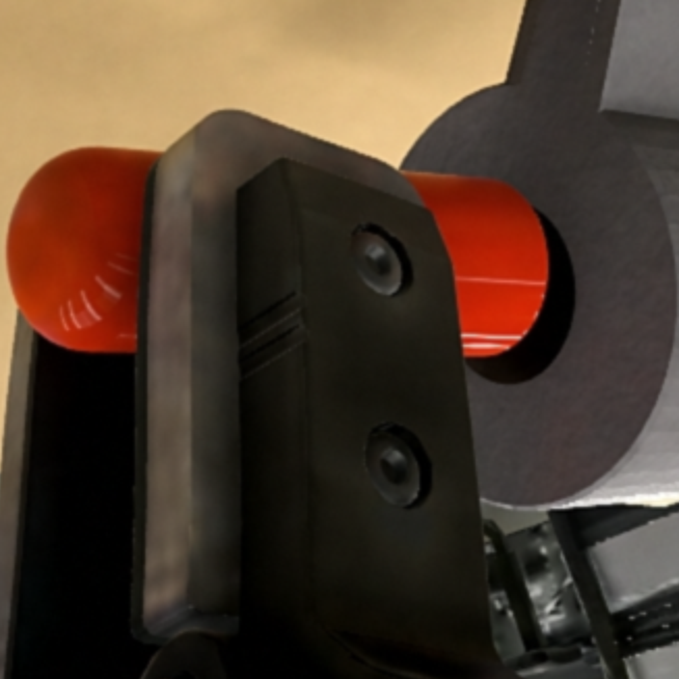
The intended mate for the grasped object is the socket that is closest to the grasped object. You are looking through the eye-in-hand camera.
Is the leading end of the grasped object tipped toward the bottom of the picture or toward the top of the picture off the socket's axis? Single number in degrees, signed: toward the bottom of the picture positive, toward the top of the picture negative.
0.0
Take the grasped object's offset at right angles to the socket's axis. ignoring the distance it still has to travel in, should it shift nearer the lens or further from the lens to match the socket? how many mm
further from the lens, 3.6 mm
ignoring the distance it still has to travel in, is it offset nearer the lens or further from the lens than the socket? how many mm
nearer the lens, 3.6 mm
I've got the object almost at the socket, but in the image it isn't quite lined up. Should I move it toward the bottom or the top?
bottom
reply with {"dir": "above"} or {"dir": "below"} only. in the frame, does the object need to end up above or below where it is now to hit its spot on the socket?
{"dir": "below"}
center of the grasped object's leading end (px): (485, 266)
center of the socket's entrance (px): (504, 291)
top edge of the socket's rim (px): (506, 198)
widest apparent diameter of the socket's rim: 185 px
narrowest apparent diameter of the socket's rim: 134 px
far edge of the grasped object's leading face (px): (425, 264)
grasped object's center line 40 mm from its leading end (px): (117, 249)
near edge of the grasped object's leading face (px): (551, 268)
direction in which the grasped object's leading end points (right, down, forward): [0.82, 0.09, 0.56]
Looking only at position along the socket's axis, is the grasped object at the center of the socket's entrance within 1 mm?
no
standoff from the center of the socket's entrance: 6.4 mm
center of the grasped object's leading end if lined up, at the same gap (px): (457, 289)
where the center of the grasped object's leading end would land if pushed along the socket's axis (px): (532, 268)
